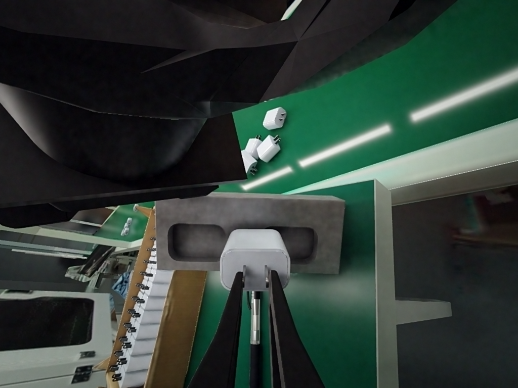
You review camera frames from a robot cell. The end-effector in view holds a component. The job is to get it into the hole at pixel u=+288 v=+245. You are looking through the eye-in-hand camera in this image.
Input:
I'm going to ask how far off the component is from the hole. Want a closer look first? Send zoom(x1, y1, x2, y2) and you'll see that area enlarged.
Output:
zoom(130, 120, 370, 360)
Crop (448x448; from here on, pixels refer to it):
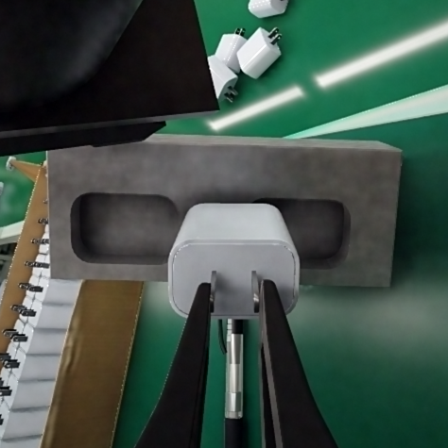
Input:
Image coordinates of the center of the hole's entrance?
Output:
(296, 234)
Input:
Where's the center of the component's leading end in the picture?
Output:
(233, 233)
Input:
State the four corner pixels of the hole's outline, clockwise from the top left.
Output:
(244, 196), (352, 200), (347, 270), (242, 267)
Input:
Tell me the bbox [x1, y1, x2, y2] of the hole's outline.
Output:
[242, 196, 352, 270]
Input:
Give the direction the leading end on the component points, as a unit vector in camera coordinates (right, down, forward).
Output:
[-0.02, -0.10, 1.00]
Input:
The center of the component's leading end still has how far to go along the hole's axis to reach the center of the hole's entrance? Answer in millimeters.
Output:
5.6 mm
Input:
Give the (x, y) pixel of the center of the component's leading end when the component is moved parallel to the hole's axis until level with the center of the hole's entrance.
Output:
(233, 228)
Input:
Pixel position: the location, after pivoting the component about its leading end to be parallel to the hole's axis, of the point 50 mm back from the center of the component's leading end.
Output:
(233, 295)
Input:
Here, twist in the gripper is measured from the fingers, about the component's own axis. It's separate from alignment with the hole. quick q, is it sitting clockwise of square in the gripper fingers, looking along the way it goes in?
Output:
no
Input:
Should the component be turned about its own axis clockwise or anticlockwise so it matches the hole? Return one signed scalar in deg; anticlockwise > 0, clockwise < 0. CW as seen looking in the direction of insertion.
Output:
-1
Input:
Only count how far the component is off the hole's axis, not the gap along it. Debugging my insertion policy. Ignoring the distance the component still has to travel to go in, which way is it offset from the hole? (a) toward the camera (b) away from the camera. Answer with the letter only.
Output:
a
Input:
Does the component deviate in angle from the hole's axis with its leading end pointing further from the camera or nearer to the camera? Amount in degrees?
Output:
Further, 2°
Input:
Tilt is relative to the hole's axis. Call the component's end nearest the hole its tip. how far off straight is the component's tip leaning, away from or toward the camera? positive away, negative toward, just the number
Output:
+2°
